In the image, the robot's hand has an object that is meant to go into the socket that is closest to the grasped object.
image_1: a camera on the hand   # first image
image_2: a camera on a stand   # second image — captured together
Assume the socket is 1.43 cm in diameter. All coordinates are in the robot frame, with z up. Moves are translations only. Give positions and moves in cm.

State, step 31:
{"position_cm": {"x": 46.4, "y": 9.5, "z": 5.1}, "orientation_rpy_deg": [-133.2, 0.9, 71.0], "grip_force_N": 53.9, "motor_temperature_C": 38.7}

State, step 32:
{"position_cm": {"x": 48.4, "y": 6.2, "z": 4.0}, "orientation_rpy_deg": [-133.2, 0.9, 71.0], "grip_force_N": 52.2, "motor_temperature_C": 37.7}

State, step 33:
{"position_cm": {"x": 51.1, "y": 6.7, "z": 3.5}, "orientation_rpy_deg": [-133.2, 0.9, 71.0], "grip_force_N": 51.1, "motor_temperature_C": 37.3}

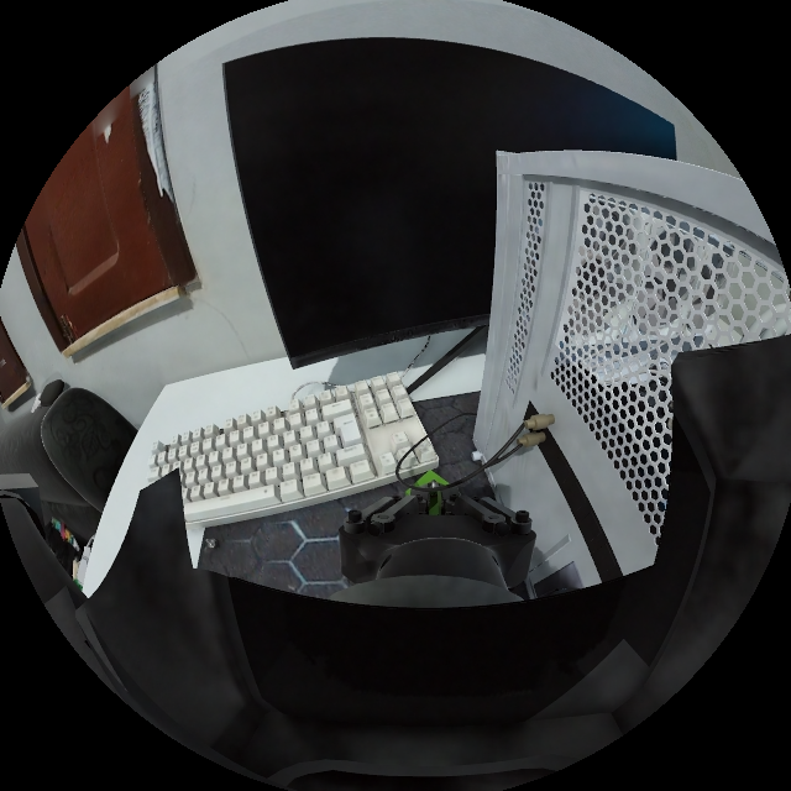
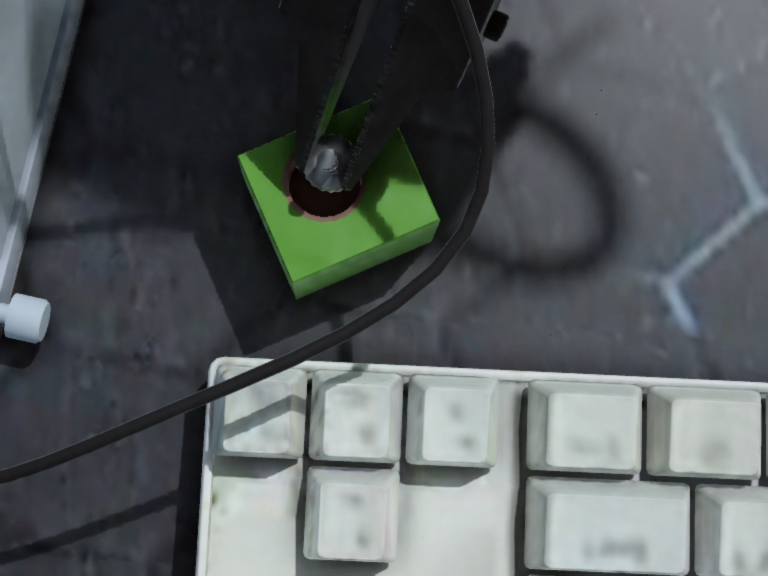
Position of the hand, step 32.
{"x": 48.4, "y": 6.2, "z": 4.0}
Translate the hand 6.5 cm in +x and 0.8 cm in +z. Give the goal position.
{"x": 57.6, "y": 6.7, "z": 4.3}
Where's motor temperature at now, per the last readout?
37.3 C
